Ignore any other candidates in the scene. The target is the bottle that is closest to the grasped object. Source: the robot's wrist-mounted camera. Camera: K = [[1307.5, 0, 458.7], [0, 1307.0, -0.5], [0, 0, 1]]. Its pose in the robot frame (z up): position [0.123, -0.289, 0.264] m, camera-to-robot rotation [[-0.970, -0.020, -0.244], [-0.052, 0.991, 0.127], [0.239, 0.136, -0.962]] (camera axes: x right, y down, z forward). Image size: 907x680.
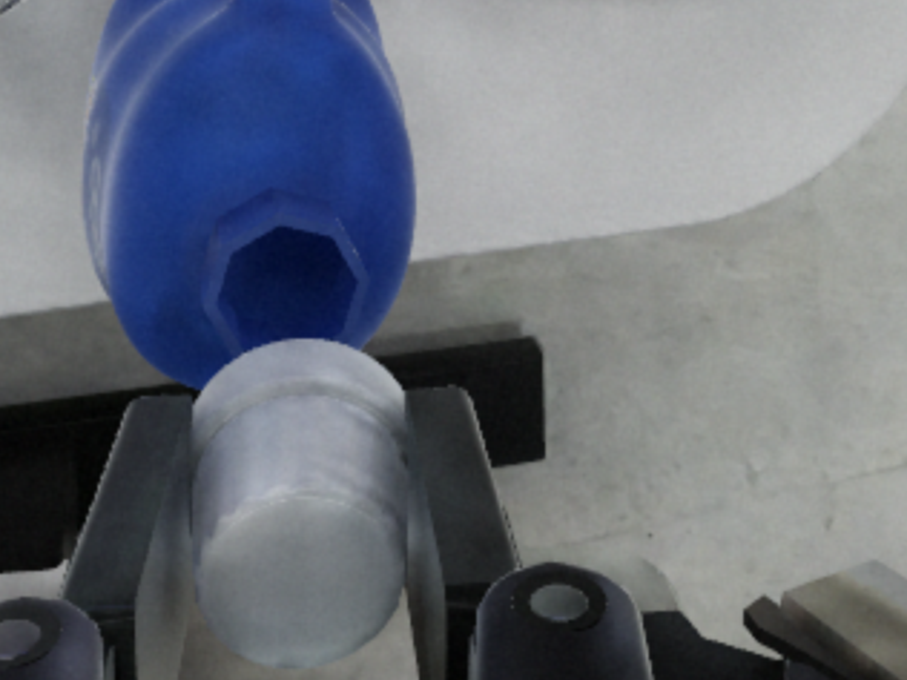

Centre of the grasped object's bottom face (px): (301, 441)
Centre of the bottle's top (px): (288, 293)
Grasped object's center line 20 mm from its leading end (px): (300, 557)
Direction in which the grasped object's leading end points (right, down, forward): [-0.11, -0.21, 0.97]
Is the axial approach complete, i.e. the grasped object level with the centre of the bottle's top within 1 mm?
No
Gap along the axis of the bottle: 15.8 mm
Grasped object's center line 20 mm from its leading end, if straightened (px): (327, 541)
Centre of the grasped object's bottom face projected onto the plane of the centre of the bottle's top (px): (285, 380)
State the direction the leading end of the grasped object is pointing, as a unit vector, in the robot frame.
[-0.12, -0.08, -0.99]
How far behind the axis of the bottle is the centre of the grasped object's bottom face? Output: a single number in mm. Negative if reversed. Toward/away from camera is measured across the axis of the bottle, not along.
10.3
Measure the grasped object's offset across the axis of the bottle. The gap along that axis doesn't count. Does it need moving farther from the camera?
No.
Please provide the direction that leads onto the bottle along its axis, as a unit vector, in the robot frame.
[0.00, 0.00, -1.00]
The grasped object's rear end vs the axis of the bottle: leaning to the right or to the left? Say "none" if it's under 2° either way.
Left
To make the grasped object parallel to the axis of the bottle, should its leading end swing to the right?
No
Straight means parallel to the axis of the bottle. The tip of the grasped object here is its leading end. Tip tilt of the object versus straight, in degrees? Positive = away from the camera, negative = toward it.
-2°
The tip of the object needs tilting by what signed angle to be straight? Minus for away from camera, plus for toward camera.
-2°
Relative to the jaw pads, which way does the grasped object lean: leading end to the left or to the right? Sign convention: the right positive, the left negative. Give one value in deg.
-1
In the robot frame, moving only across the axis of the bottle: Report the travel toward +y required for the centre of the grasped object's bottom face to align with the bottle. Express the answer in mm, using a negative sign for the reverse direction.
-10.8
